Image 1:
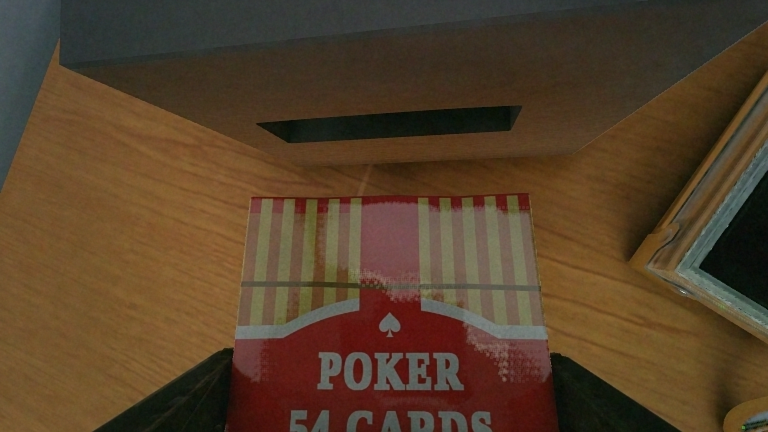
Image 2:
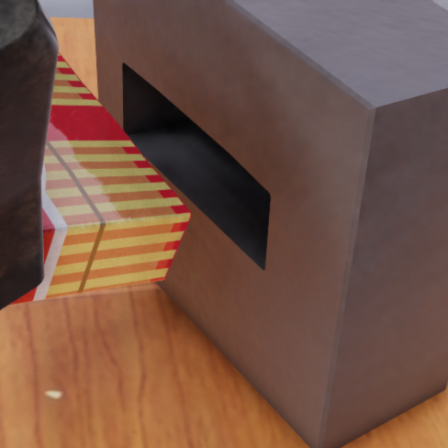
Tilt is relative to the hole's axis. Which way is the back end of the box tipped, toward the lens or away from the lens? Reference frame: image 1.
Toward the lens
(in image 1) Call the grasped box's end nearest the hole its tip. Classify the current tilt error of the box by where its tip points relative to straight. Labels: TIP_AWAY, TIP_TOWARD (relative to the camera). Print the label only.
TIP_AWAY
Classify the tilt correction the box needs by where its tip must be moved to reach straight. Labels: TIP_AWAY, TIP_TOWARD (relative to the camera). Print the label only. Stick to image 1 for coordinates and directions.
TIP_TOWARD
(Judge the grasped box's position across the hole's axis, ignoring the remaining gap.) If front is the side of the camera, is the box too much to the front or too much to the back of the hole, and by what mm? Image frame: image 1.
Too much to the front, 9.2 mm.
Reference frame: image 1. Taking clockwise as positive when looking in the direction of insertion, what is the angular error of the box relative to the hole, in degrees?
9°
